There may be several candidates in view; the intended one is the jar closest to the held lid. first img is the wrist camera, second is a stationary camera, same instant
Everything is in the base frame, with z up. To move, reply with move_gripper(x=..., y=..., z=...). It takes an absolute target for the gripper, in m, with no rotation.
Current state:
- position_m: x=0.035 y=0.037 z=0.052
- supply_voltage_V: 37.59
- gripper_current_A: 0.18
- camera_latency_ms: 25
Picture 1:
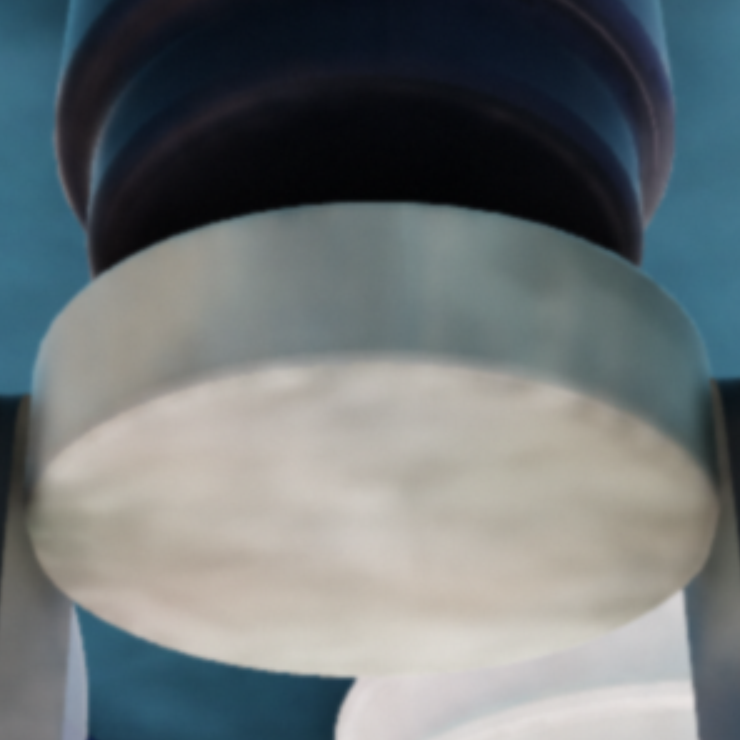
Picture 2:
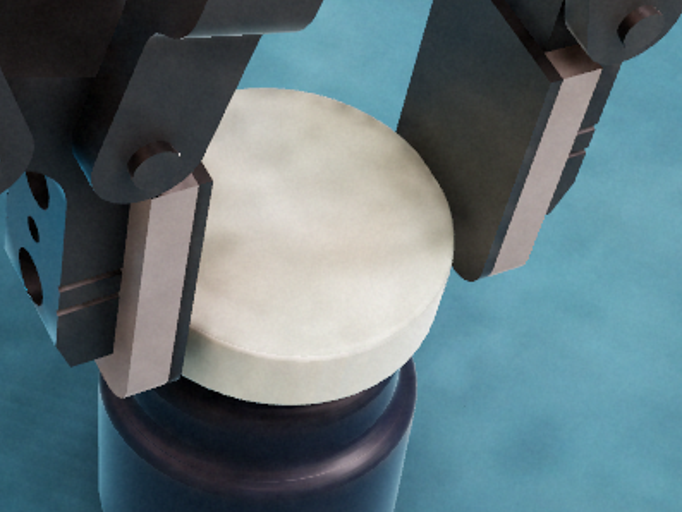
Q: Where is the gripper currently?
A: x=0.035 y=0.037 z=0.052
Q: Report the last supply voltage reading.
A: 37.59 V
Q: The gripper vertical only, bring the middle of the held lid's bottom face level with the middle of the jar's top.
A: move_gripper(x=0.035, y=0.037, z=0.044)
